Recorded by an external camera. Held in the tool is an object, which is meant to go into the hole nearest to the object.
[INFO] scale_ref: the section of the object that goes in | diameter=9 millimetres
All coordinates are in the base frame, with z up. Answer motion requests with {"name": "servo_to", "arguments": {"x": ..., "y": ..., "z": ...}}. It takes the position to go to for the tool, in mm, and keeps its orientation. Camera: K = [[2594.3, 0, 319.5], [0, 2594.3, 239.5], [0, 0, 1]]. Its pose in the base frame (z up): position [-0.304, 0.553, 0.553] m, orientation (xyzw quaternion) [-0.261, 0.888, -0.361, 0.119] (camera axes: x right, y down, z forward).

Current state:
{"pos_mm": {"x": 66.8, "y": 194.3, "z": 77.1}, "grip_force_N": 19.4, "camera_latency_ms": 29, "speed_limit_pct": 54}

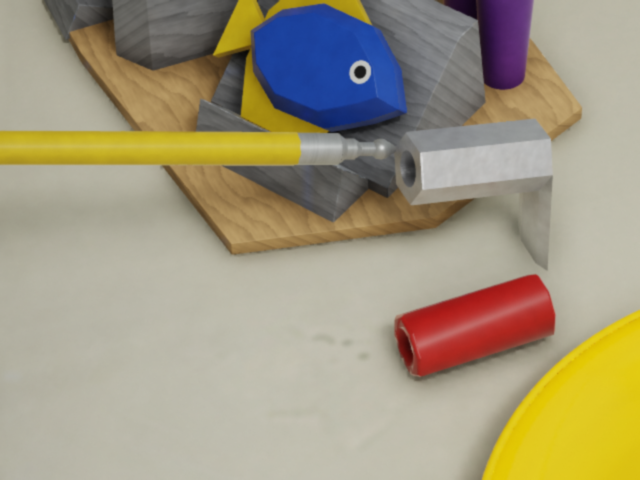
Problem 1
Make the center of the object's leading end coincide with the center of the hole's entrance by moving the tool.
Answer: {"name": "servo_to", "arguments": {"x": 59.4, "y": 199.4, "z": 77.2}}
